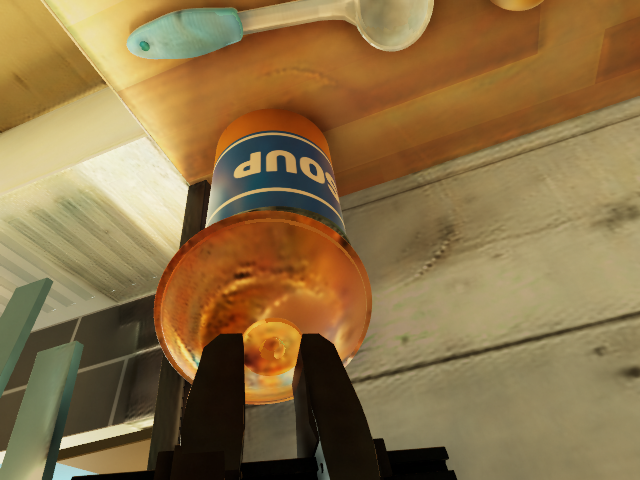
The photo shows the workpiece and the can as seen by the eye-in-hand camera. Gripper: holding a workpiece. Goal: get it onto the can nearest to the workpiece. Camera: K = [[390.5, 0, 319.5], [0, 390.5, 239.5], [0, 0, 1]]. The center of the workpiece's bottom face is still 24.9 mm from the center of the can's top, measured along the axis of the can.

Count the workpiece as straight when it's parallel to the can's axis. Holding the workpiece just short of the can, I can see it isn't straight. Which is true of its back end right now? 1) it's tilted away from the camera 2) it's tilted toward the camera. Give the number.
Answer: 2
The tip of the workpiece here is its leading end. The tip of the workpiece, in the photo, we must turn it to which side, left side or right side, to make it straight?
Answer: right
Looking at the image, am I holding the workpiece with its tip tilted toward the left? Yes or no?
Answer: Yes
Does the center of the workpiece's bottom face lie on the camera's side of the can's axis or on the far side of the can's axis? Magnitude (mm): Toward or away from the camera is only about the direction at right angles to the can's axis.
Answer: 0.8 mm to the camera's side
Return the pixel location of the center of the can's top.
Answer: (277, 266)
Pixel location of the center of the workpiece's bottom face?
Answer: (268, 314)
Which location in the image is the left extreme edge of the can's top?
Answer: (197, 269)
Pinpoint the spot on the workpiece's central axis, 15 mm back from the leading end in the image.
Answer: (270, 335)
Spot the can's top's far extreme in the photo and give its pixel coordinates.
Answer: (277, 309)
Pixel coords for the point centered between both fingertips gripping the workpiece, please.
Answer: (270, 351)
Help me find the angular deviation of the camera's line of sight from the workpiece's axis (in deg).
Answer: 29
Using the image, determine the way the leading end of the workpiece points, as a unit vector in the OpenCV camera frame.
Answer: [-0.18, -0.31, 0.93]
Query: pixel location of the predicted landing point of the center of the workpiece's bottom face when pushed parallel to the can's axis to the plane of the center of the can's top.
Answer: (267, 265)
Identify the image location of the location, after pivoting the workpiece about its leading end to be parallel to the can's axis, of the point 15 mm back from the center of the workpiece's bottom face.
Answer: (268, 349)
